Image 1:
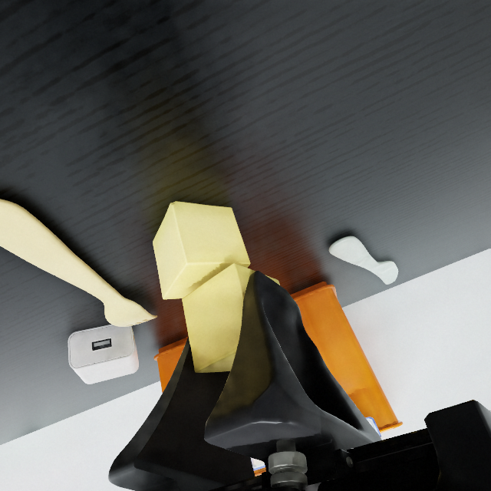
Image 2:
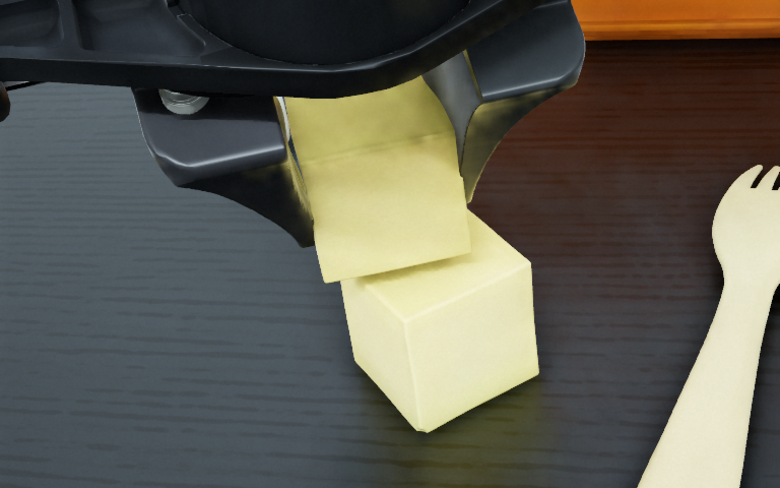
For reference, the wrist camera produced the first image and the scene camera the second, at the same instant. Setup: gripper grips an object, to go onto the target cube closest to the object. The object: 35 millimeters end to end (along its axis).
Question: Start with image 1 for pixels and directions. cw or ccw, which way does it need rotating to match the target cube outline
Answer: ccw
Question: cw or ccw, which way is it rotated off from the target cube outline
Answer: cw
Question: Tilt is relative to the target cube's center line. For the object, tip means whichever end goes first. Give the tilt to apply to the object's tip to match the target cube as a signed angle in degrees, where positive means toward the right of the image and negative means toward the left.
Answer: -2.9°
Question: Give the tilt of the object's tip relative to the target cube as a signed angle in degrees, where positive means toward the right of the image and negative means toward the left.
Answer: +2.9°
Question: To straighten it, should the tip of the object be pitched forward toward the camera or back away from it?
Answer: The tip should be pitched forward toward the camera.
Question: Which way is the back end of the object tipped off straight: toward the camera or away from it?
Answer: The back end is tipped toward the camera.
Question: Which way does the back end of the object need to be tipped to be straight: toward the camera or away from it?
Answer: The back end needs to be tipped away from the camera.
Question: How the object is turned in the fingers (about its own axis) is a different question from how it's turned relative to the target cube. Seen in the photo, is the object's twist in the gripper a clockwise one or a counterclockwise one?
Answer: It's a clockwise twist.
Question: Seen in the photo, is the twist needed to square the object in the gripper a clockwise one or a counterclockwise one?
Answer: It's a counterclockwise twist.
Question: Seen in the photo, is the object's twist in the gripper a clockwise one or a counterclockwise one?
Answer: It's a clockwise twist.
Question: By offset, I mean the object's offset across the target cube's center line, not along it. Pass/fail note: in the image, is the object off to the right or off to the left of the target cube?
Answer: Off to the right
